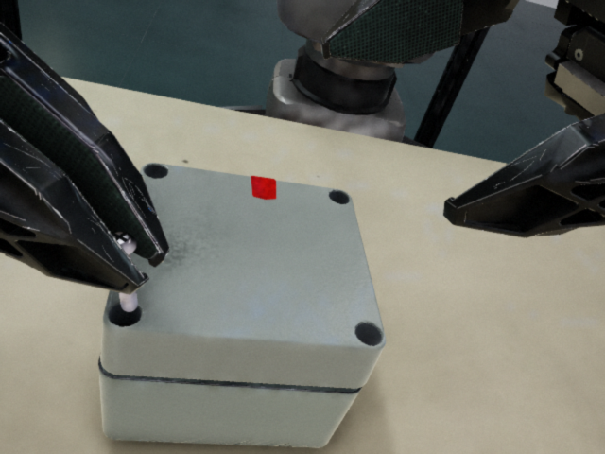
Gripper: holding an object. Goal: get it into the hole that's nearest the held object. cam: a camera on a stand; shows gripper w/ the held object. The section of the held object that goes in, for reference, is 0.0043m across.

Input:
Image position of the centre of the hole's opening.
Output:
(125, 313)
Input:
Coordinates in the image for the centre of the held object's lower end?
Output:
(129, 307)
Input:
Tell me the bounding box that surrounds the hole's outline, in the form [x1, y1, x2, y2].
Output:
[108, 301, 141, 326]
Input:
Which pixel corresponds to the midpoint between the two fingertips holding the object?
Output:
(153, 273)
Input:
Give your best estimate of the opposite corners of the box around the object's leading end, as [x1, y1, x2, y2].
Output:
[121, 301, 138, 313]
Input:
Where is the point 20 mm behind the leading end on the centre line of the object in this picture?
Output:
(121, 249)
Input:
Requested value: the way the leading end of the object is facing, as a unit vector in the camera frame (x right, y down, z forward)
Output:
[-0.10, 0.78, 0.62]
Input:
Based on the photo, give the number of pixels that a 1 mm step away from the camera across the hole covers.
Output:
3.1
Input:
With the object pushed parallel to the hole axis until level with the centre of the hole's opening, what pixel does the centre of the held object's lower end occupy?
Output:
(129, 309)
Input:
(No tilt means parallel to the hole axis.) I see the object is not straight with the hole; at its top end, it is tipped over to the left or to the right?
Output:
It is tipped to the left.
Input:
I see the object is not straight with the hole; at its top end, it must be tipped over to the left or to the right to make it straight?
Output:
It must be tipped to the right.
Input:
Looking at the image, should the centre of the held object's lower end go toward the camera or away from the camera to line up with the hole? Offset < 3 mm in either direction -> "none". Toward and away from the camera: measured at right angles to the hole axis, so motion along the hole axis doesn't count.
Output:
none
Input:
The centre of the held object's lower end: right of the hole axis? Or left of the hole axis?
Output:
right
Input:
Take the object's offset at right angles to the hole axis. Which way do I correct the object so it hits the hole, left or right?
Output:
left
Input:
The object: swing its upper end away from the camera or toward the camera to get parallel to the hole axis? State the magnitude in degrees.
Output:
toward, 4.1°
